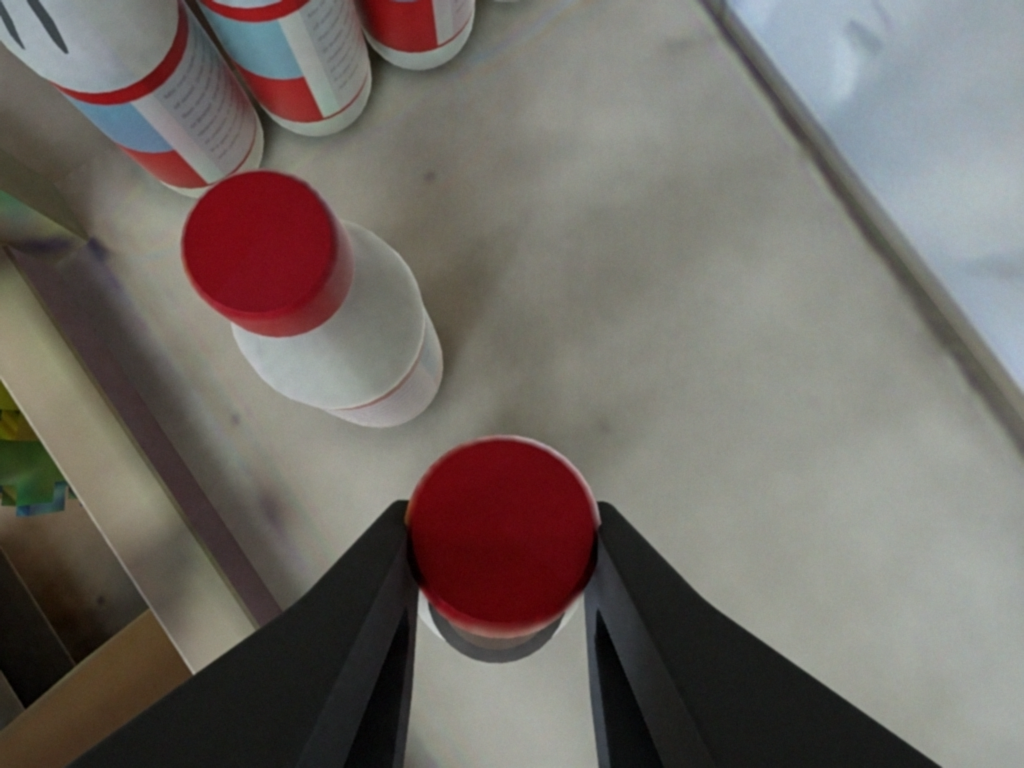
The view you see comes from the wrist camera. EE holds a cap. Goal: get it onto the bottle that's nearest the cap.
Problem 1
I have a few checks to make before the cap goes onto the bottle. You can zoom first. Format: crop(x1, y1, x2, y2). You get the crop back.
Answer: crop(350, 290, 780, 720)
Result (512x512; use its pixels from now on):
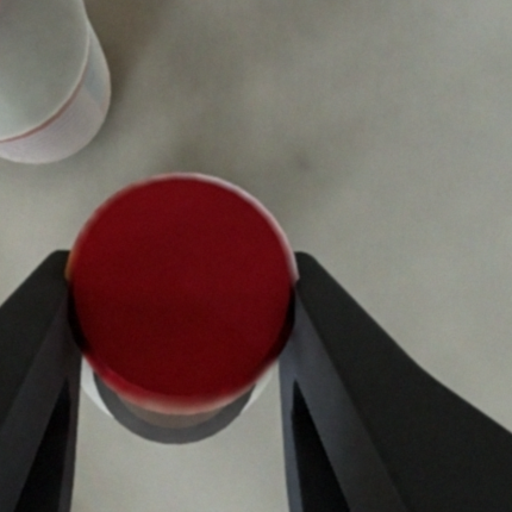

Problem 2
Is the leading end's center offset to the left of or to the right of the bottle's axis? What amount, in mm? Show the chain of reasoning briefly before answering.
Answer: Leading end at (180, 302), bottle at (175, 357)
Gap along the axis ≈ 9.5 mm
Pushed straight on, it lands at (180, 296)
Its miss has a component of 4.2 px to the right
Scale that way ≈ 7.95 px/mm
Offset = 4.2 / 7.95 = 0.5 mm
Answer: right, 0.5 mm

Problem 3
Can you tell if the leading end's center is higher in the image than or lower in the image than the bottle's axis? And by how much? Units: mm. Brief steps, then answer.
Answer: Leading end at (180, 302), bottle at (175, 357)
Gap along the axis ≈ 9.5 mm
Pushed straight on, it lands at (180, 296)
Its miss has a component of 61.5 px toward the top of the picture
Scale that way ≈ 8.1 px/mm
Offset = 61.5 / 8.1 = 7.6 mm
Answer: higher, 7.6 mm

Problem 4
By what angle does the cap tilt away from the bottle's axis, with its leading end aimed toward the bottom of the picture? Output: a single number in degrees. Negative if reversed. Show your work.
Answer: Leading end at (180, 302)
10 mm back along its center line: (181, 290)
If it were straight, that would be at (181, 309)
The difference has a component of 19.4 px toward the top of the picture
At about 9.51 px/mm, that's 19.4 / 9.51 = 2.0 mm
Its rear end leans asin(2.0 / 10) = 12° that way, so its leading end points toward the bottom of the picture
Answer: 12

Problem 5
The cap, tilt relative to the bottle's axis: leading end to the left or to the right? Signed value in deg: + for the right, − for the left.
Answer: 0

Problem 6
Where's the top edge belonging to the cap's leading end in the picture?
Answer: (180, 196)

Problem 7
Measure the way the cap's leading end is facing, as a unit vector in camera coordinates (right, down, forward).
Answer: [-0.02, 0.31, 0.95]
